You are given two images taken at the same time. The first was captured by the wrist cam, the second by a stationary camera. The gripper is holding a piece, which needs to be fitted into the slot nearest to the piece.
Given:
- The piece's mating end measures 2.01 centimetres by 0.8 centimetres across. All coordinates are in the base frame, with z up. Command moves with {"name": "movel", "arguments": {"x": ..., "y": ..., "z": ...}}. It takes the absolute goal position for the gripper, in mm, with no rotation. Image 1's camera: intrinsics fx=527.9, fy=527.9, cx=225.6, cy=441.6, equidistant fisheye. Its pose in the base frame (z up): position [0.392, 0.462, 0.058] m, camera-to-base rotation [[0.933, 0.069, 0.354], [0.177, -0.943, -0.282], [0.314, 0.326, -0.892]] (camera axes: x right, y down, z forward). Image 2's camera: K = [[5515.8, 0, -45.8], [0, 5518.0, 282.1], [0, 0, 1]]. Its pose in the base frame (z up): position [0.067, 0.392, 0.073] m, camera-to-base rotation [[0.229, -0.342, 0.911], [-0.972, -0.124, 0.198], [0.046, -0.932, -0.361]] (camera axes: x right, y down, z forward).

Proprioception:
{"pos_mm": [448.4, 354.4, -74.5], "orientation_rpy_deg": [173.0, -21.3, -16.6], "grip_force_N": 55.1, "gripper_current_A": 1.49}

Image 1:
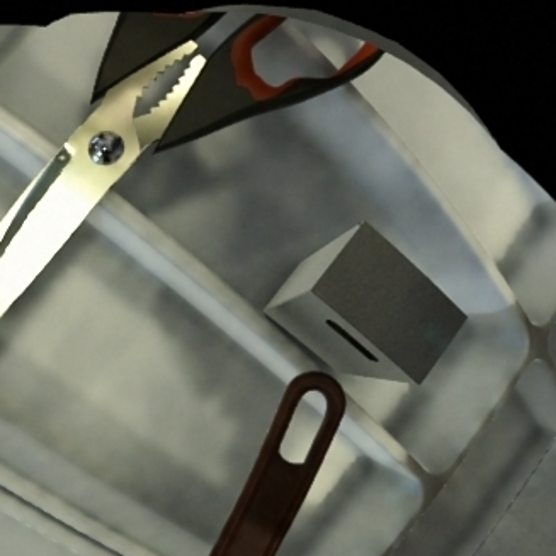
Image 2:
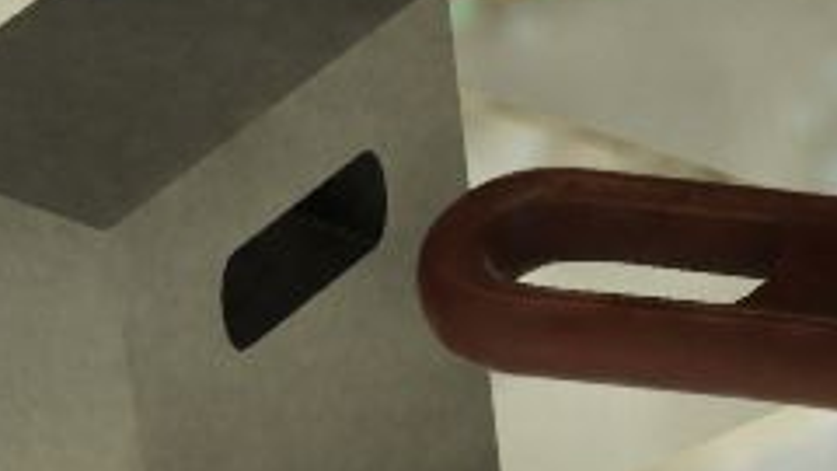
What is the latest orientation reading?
[173.0, -21.3, -16.6]
